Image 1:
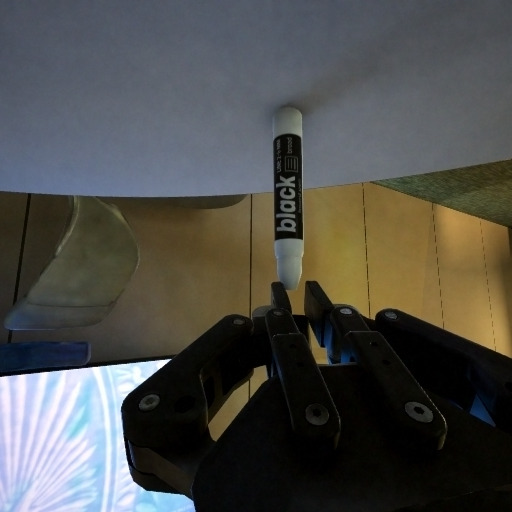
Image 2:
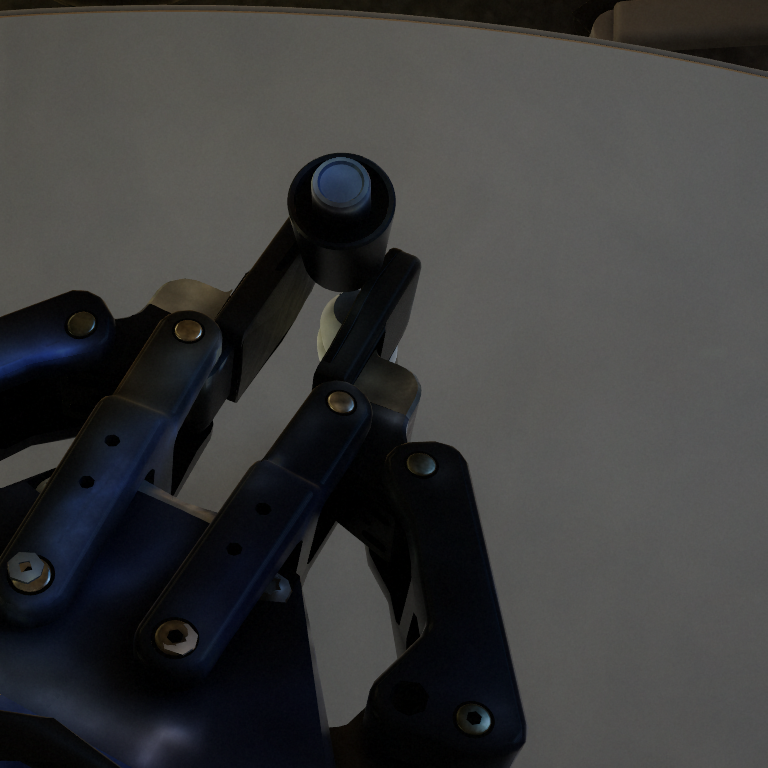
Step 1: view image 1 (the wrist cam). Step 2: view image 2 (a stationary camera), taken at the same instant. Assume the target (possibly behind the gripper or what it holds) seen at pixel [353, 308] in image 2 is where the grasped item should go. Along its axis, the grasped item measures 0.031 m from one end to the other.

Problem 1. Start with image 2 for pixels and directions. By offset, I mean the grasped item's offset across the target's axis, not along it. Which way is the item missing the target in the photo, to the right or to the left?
It's missing it to the left.

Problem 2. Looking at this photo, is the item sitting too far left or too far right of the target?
It's sitting too far left.

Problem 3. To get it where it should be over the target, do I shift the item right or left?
right

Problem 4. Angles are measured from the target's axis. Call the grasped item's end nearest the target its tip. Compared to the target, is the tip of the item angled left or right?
Left.

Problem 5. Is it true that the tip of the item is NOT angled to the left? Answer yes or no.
no

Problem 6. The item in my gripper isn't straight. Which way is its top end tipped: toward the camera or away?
Away from the camera.

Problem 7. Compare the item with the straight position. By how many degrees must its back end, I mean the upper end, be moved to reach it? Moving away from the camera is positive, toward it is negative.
-4°

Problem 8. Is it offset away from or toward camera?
Away
